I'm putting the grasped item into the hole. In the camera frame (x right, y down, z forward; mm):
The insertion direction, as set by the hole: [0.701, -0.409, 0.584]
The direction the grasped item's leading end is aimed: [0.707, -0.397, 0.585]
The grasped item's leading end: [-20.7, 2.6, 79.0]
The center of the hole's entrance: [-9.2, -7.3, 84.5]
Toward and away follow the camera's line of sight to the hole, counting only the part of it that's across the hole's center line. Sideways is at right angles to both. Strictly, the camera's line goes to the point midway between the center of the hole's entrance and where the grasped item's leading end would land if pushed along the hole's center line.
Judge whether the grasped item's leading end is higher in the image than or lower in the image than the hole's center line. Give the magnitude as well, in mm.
Lower, 3.3 mm
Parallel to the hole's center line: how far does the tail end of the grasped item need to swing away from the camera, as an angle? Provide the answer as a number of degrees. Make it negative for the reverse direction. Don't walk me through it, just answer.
0
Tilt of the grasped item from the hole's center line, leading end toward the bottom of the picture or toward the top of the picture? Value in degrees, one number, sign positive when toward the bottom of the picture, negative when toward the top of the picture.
1
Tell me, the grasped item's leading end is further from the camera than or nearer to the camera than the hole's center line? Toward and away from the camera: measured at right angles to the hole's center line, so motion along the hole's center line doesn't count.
Further
